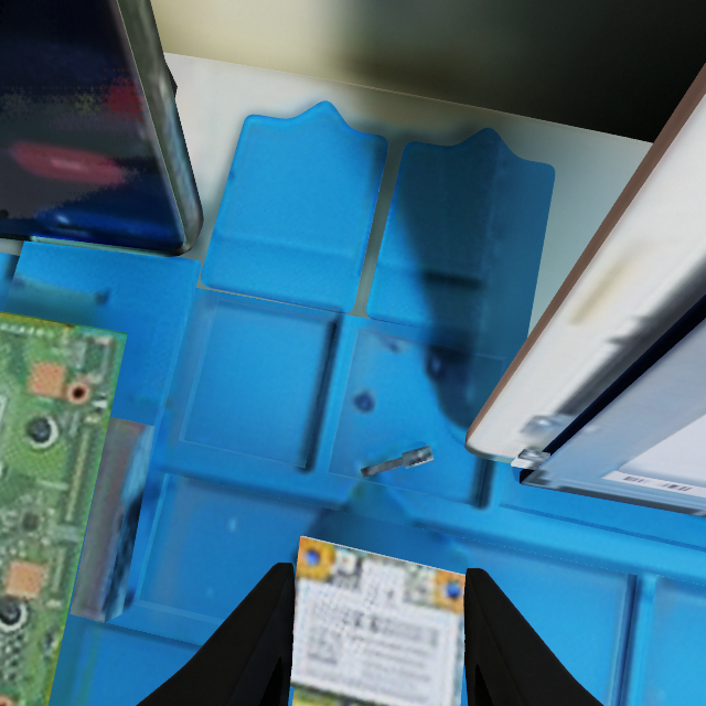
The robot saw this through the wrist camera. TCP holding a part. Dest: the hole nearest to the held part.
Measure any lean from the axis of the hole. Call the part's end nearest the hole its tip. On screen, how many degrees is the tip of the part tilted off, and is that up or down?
5°, down

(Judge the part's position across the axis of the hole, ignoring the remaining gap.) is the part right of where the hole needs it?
no

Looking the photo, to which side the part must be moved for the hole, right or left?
Right

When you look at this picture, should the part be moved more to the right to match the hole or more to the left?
right

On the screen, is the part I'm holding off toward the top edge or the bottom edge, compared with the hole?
bottom
